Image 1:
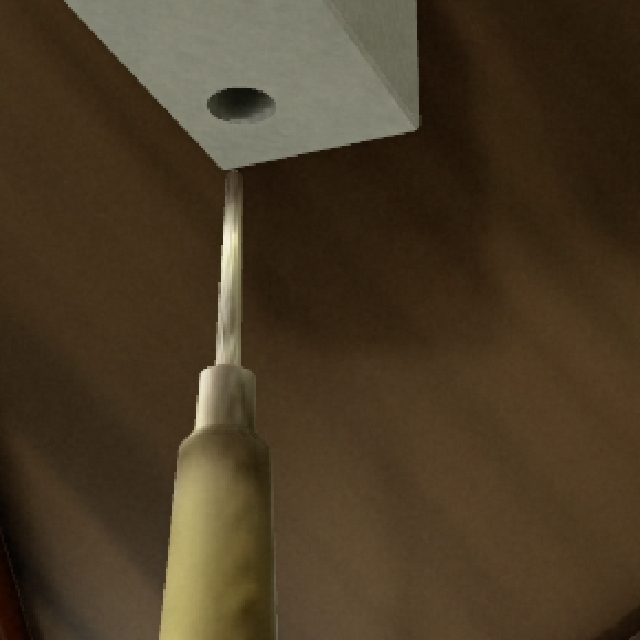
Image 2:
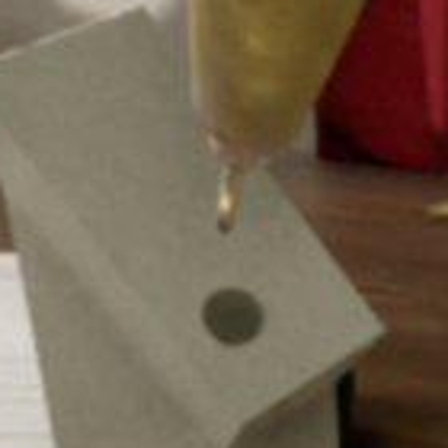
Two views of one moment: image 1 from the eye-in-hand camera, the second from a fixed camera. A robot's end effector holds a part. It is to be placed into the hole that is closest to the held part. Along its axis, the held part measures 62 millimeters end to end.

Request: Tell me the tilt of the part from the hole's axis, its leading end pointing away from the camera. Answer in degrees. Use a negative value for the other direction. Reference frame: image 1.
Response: -1
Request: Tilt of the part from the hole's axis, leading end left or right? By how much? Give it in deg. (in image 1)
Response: 0°
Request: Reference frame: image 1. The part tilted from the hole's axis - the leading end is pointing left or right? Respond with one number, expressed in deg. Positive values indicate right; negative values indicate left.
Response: 0
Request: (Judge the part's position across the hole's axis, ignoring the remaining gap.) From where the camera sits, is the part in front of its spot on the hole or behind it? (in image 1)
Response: in front
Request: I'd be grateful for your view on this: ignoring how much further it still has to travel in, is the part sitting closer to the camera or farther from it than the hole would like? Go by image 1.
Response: closer
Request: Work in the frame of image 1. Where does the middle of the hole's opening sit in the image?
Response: (241, 106)
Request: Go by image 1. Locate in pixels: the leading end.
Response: (234, 168)
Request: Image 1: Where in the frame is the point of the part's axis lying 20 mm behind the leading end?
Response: (227, 420)
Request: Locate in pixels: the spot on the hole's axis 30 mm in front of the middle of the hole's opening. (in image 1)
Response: (233, 462)
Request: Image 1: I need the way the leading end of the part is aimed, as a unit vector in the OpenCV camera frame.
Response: [0.04, -0.90, 0.43]
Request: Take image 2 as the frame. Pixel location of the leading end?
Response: (224, 228)
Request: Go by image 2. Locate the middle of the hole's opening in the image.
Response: (233, 316)
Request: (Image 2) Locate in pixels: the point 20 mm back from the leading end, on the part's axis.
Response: (247, 123)
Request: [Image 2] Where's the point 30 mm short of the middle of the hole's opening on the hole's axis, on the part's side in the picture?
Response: (274, 191)
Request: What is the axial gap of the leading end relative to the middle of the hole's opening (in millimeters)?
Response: 9
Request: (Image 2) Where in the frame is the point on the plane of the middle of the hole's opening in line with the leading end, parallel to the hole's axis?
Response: (217, 261)
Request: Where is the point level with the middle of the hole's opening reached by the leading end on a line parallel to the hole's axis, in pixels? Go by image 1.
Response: (237, 68)
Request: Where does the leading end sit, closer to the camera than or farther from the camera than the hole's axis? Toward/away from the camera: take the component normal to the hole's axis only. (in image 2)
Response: Farther
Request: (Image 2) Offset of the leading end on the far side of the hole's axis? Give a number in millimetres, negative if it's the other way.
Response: +5
